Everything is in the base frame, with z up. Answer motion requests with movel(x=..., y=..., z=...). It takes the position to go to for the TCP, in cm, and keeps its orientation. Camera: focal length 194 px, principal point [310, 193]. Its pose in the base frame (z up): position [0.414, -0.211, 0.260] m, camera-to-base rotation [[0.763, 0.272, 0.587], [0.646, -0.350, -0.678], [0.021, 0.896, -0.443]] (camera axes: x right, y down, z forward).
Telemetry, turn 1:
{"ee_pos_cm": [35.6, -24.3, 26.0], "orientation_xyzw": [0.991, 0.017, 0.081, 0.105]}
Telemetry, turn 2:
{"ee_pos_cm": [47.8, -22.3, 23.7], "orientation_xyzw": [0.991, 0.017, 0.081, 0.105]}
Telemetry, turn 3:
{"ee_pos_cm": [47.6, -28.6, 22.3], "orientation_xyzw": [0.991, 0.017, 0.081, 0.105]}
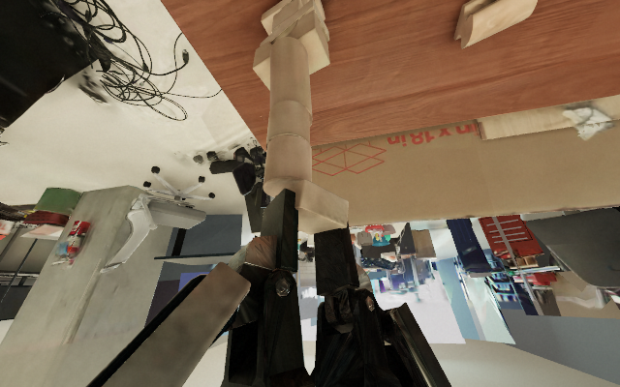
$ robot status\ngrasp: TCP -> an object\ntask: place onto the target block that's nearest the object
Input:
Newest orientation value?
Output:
[0.991, 0.017, 0.081, 0.105]

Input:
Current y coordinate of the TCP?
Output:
-28.6 cm
